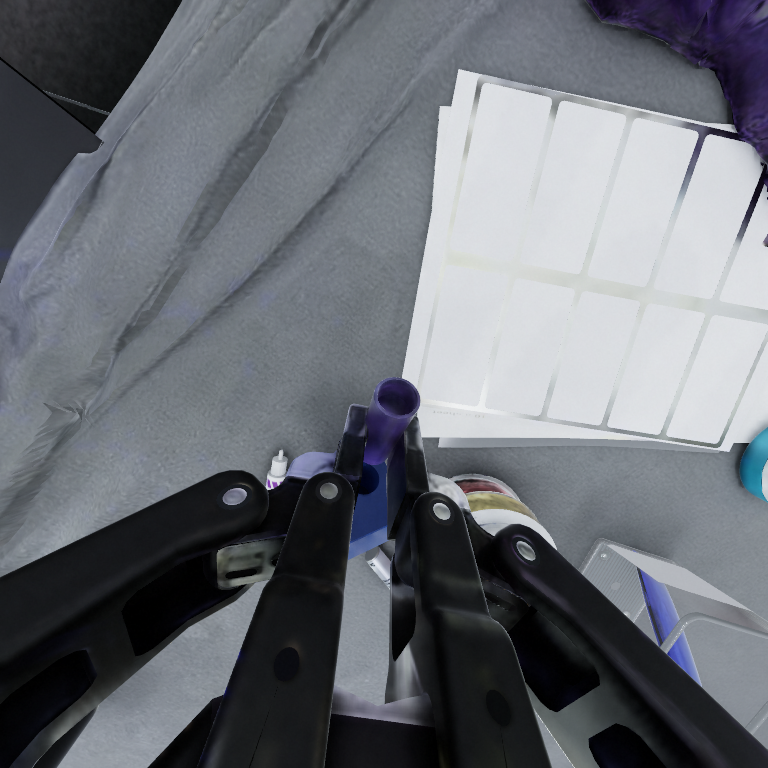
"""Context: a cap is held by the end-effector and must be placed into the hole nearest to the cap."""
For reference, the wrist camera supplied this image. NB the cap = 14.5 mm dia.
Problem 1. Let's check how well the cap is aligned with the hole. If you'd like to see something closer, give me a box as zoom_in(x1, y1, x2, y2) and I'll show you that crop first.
zoom_in(240, 340, 450, 550)
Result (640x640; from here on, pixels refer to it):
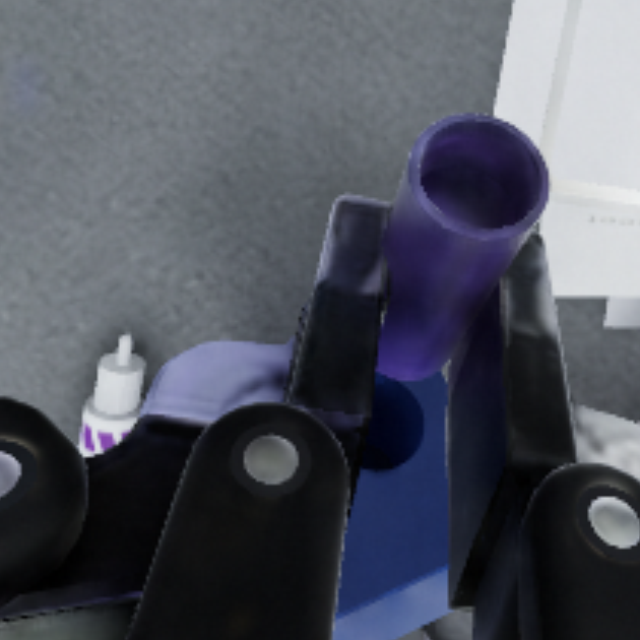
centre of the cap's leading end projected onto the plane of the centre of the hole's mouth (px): x=371, y=432
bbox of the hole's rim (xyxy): [325, 375, 424, 471]
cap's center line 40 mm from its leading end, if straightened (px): x=471, y=135

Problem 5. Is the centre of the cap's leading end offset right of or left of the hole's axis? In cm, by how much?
0.0 cm
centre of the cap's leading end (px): x=406, y=330
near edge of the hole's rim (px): x=359, y=468
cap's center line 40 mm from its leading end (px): x=468, y=197

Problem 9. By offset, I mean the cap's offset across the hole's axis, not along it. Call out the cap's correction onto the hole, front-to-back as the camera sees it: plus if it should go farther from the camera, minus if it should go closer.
+2 mm

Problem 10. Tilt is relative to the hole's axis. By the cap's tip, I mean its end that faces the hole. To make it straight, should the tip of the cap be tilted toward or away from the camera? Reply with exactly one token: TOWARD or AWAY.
TOWARD

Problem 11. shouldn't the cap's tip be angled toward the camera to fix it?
yes
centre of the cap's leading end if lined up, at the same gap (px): x=410, y=318
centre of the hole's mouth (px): x=375, y=421
